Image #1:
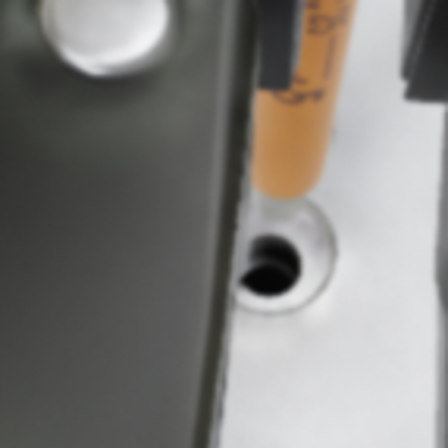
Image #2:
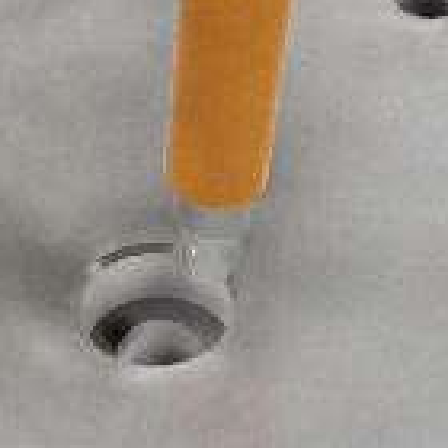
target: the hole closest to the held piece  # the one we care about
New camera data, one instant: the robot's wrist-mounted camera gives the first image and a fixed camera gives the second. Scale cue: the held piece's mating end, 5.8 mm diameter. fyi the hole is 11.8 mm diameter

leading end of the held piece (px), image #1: (278, 202)
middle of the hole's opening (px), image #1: (271, 250)
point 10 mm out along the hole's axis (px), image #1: (273, 225)
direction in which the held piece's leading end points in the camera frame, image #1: [-0.06, 0.38, 0.92]
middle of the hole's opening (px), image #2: (157, 303)
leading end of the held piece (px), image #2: (204, 269)
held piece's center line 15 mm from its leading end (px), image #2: (219, 142)
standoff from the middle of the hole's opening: 1.4 mm
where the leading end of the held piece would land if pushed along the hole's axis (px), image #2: (205, 279)
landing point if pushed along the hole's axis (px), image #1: (277, 206)
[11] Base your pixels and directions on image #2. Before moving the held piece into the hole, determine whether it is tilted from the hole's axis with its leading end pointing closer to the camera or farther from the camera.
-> closer
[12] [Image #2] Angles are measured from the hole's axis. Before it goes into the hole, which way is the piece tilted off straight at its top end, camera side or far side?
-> Far side
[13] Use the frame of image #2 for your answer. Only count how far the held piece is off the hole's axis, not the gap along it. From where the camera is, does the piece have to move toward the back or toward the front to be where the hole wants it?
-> front
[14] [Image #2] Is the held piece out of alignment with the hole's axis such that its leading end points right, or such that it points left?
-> left
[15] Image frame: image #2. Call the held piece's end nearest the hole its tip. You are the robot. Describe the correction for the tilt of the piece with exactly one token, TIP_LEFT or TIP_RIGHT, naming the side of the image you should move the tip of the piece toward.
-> TIP_RIGHT
